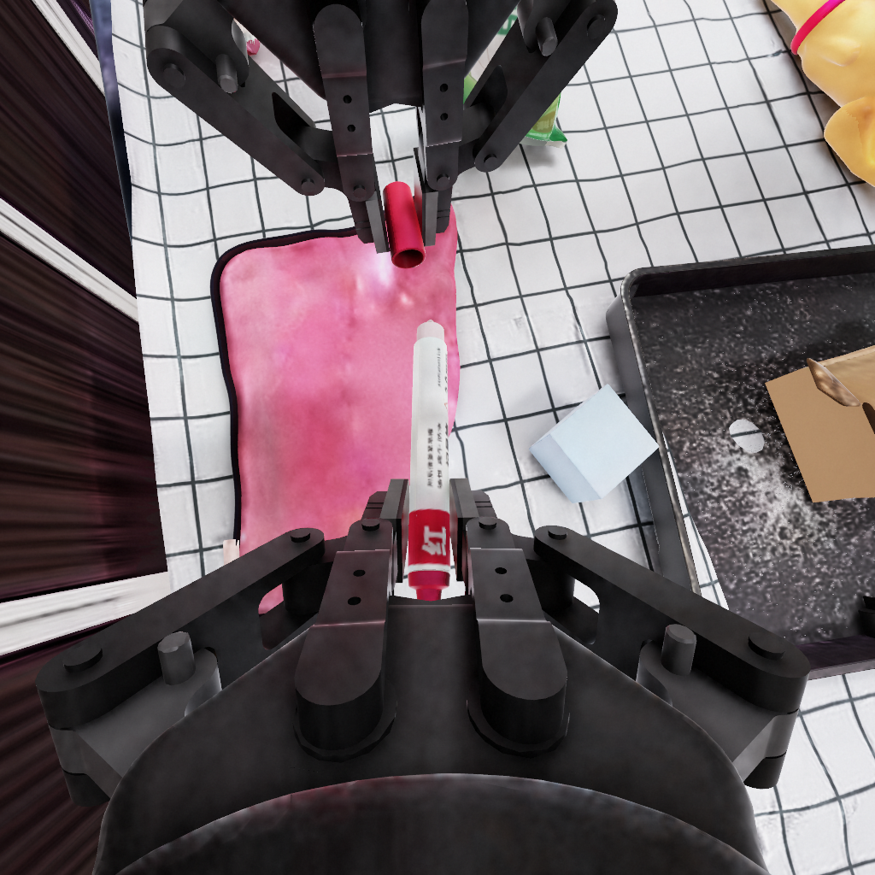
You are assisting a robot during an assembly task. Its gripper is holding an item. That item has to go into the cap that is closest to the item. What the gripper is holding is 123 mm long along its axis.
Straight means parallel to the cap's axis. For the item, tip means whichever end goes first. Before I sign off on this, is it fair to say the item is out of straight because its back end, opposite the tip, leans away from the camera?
No

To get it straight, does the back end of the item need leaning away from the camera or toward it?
Away from the camera

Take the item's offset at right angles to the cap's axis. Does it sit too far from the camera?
Yes.

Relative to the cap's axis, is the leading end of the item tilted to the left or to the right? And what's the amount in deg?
Right, 9°

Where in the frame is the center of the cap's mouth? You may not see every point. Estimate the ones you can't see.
[408, 258]

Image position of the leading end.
[430, 320]

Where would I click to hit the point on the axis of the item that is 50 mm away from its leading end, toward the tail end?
[430, 414]

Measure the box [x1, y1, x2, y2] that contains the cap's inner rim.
[394, 249, 423, 267]

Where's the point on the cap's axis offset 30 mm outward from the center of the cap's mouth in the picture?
[419, 317]

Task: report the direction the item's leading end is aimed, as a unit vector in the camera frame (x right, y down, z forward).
[0.00, -0.90, 0.43]

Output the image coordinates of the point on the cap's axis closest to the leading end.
[419, 317]

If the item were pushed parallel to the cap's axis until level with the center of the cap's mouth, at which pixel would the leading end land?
[419, 263]

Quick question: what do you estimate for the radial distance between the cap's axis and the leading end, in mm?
7 mm
